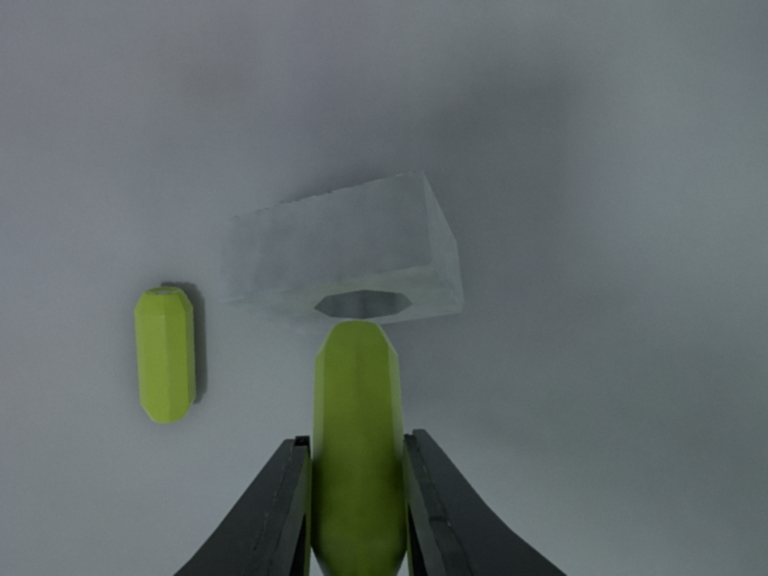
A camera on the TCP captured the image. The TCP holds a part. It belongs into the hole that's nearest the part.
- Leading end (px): (356, 330)
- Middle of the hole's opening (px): (363, 306)
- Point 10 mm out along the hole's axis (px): (365, 345)
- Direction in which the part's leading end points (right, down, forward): [-0.05, -0.87, 0.49]
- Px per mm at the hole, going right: 4.0
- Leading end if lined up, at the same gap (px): (364, 328)
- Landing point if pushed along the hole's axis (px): (355, 308)
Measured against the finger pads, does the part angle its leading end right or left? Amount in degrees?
Left, 0.1°
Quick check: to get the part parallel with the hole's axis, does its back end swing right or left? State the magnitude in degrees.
Right, 0.7°
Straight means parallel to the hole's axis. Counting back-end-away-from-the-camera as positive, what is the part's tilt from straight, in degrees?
-10.4 degrees
